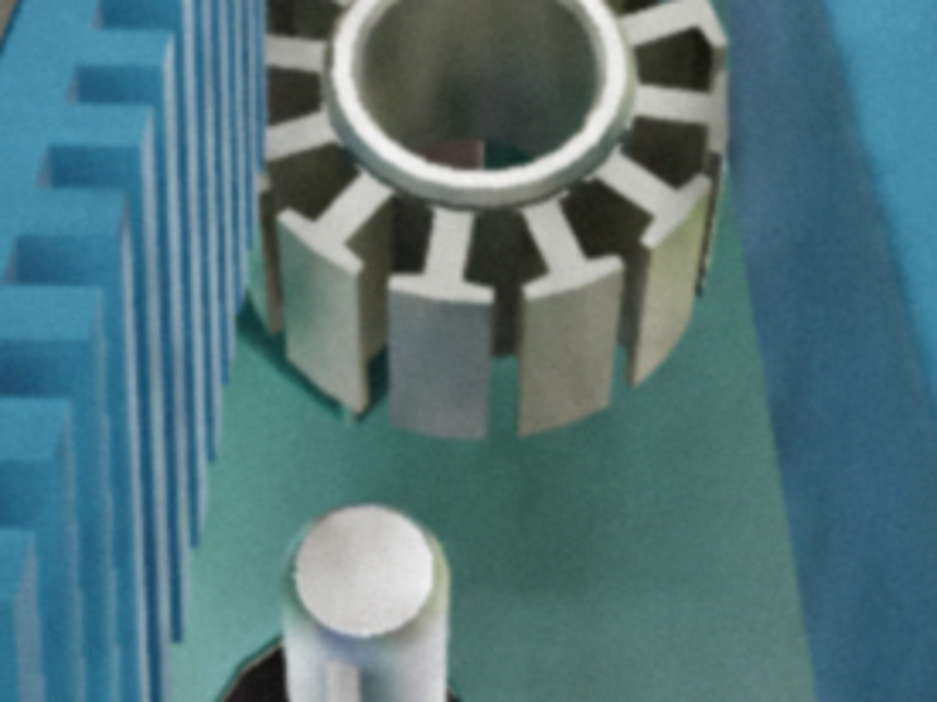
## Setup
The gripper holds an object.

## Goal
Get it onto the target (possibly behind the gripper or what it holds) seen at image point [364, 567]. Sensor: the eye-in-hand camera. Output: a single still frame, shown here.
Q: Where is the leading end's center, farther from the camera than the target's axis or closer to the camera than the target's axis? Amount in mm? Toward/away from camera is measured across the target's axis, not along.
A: 2.1 mm farther

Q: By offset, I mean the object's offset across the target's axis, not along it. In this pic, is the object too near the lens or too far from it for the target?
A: Too far

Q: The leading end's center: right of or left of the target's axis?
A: right

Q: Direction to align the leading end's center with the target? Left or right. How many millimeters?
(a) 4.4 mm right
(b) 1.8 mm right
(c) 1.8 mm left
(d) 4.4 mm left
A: d

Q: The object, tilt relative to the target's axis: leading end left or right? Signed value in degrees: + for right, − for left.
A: 0

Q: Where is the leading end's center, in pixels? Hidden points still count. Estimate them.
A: (473, 237)

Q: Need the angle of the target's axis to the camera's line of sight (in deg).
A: 26

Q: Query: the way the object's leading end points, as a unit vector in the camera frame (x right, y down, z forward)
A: [0.00, 0.63, 0.78]

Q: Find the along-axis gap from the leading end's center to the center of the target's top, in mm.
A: 23.2

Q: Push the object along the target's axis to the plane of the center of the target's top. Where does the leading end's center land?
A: (464, 524)

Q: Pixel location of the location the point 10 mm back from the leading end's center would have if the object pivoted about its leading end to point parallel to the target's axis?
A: (479, 80)

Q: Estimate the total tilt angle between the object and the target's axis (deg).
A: 1
